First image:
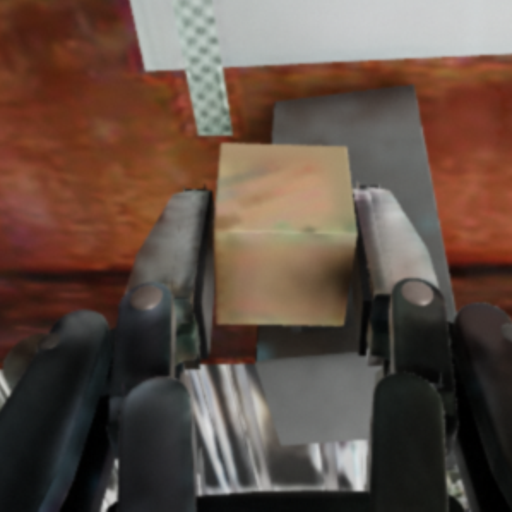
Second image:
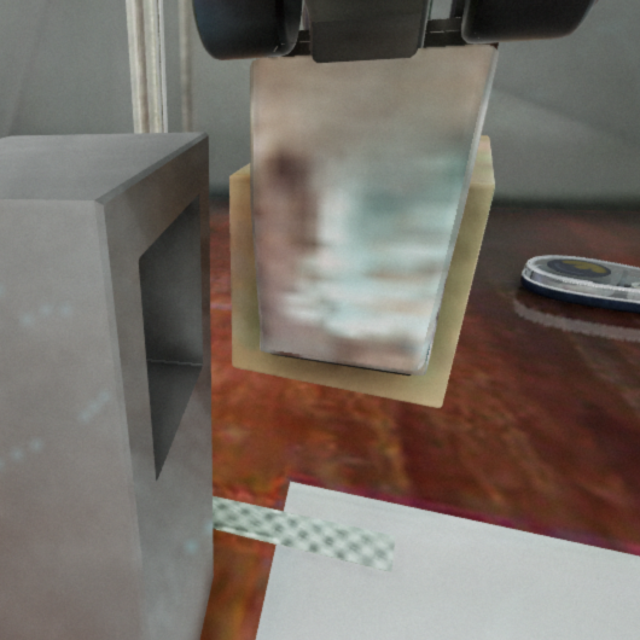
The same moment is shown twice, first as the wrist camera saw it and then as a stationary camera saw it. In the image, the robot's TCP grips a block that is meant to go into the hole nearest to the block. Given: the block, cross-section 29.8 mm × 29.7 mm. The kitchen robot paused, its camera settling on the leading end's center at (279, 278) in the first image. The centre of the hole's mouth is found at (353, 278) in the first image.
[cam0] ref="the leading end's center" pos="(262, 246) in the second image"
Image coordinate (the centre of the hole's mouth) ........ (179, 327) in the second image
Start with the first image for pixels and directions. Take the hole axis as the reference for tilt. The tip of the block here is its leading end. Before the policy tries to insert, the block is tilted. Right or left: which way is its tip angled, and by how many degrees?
Left, 11.9 degrees

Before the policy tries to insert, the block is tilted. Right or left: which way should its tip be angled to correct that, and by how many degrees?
Right, 11.9 degrees

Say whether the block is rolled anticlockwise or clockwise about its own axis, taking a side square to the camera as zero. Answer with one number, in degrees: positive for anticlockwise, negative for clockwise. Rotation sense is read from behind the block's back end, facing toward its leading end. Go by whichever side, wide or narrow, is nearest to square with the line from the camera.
2.7

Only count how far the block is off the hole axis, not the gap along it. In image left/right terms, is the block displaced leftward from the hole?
Yes

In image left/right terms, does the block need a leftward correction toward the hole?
No

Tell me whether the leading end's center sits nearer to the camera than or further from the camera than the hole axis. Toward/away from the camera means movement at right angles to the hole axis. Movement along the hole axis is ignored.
nearer

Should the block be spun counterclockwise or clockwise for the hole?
Clockwise

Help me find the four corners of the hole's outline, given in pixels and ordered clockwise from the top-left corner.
(293, 241), (409, 229), (421, 320), (290, 332)

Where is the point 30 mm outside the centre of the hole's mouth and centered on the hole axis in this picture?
(339, 190)

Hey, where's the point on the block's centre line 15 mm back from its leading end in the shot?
(282, 234)

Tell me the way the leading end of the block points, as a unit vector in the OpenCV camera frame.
[-0.05, 0.74, 0.67]

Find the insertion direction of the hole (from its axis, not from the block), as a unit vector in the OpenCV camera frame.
[0.16, 0.75, 0.65]

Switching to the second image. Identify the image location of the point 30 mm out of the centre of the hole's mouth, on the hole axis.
(396, 343)

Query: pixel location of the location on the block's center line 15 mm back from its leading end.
(356, 255)

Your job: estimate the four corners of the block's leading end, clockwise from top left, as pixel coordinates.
(227, 174), (290, 135), (284, 292), (231, 368)

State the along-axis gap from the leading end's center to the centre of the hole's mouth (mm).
10.1

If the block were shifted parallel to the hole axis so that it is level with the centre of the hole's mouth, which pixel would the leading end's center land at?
(202, 244)

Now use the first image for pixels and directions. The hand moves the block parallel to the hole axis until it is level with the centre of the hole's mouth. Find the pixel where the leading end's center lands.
(286, 305)

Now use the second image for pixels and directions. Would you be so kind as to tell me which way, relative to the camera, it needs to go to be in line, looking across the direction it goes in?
Toward the camera

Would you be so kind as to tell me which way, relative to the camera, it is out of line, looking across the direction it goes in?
Away from the camera

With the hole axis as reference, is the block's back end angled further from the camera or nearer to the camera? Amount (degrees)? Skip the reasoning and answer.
11.5 degrees nearer

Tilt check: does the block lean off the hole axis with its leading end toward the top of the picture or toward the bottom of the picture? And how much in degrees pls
4.0 degrees up

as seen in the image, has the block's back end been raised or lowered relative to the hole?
it's been lowered.
